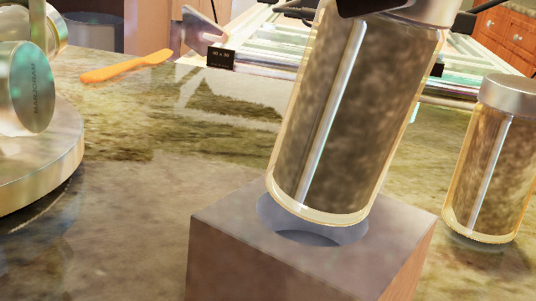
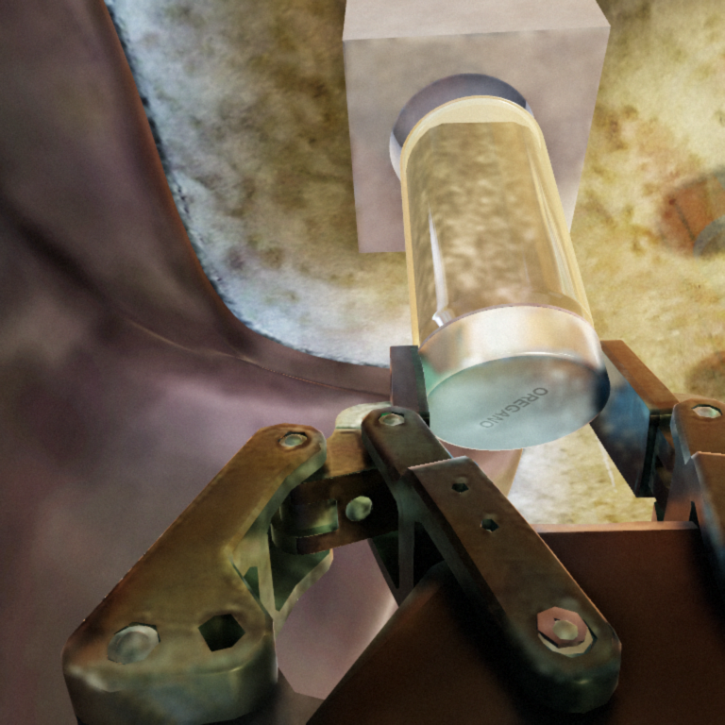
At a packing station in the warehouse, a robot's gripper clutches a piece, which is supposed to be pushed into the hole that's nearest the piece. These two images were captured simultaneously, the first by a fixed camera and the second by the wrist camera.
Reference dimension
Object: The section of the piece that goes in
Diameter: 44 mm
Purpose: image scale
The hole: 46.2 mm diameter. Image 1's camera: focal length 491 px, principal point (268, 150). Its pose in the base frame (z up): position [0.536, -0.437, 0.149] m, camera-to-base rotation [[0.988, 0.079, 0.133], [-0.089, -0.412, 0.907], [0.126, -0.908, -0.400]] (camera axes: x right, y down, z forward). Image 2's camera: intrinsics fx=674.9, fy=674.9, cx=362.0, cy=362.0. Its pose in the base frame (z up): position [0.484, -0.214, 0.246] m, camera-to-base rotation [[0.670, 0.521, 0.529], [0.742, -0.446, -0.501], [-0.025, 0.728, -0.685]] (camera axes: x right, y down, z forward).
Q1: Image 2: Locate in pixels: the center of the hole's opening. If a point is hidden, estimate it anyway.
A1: (462, 145)
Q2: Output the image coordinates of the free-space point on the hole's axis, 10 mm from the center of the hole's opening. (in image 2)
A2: (464, 162)
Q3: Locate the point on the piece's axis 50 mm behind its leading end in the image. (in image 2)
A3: (490, 274)
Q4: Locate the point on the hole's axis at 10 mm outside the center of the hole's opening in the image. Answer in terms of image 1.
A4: (316, 191)
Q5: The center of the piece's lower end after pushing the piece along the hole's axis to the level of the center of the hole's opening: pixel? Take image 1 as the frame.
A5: (312, 210)
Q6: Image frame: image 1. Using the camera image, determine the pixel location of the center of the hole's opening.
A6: (312, 213)
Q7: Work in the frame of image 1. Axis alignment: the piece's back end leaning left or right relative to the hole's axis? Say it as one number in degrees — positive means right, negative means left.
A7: 9
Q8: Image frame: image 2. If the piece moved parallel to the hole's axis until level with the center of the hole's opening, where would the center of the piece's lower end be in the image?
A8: (468, 142)
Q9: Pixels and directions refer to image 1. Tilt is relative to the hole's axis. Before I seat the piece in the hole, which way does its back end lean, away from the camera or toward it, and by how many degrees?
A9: Toward the camera, by 2 degrees.
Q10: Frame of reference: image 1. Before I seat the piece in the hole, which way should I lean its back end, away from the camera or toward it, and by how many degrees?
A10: Away from the camera, by 2 degrees.
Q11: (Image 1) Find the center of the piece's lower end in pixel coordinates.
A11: (315, 195)
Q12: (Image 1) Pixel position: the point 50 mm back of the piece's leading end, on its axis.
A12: (357, 83)
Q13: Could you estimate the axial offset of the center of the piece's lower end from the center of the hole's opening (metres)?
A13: 0.007 m
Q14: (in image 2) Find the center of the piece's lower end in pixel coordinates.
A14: (470, 154)
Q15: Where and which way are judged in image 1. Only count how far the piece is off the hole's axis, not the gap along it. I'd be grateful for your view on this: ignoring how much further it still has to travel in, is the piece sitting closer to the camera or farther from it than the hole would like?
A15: farther
